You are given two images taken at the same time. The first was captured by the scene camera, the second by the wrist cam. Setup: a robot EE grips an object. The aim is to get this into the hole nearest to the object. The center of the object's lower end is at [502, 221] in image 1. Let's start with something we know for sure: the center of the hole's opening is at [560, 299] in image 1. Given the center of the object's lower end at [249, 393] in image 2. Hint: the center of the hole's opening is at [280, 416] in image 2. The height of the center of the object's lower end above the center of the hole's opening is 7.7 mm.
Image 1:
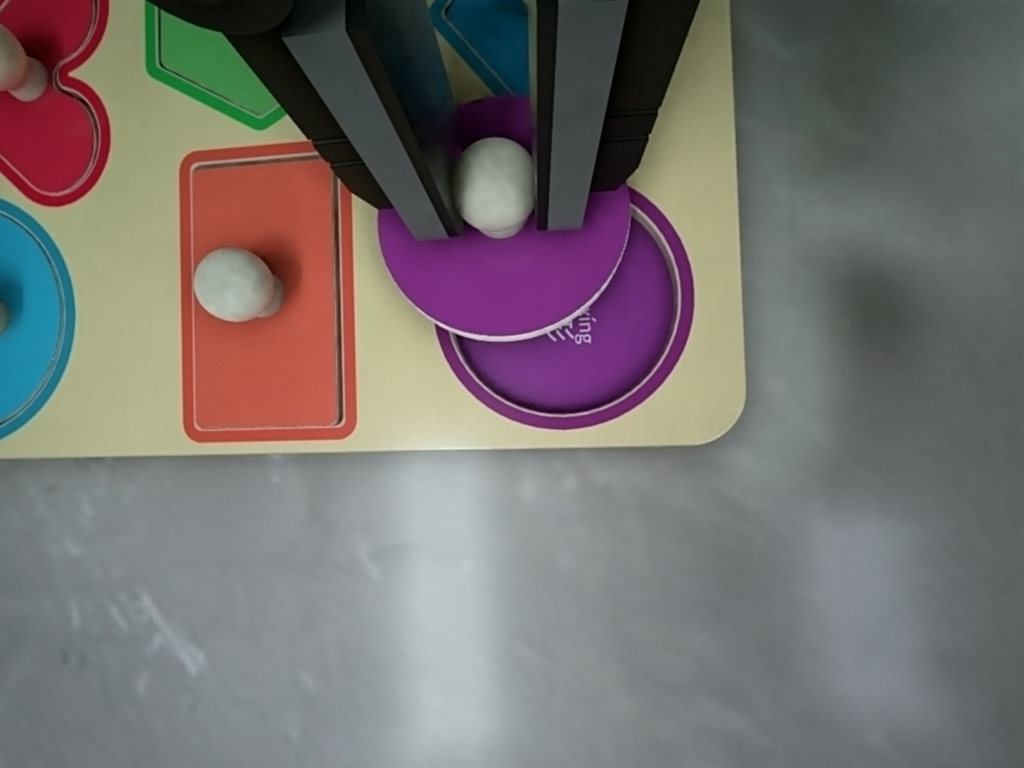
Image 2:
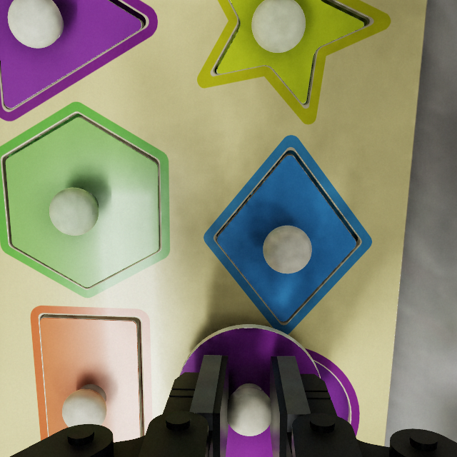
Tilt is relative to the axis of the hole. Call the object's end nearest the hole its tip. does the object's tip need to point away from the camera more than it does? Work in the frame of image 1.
yes

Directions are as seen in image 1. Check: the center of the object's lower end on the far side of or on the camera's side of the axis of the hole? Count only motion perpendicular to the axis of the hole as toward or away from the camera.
Far side

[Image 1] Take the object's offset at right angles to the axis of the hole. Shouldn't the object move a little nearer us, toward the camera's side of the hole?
Yes

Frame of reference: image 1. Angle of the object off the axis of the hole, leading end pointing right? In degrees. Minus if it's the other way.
-1.3
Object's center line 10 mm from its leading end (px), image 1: [495, 189]
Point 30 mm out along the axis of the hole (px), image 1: [564, 245]
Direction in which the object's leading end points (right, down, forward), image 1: [0.08, 0.11, 0.99]
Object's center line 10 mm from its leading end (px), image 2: [249, 409]
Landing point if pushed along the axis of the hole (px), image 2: [250, 379]
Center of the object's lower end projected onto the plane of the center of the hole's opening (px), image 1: [507, 237]
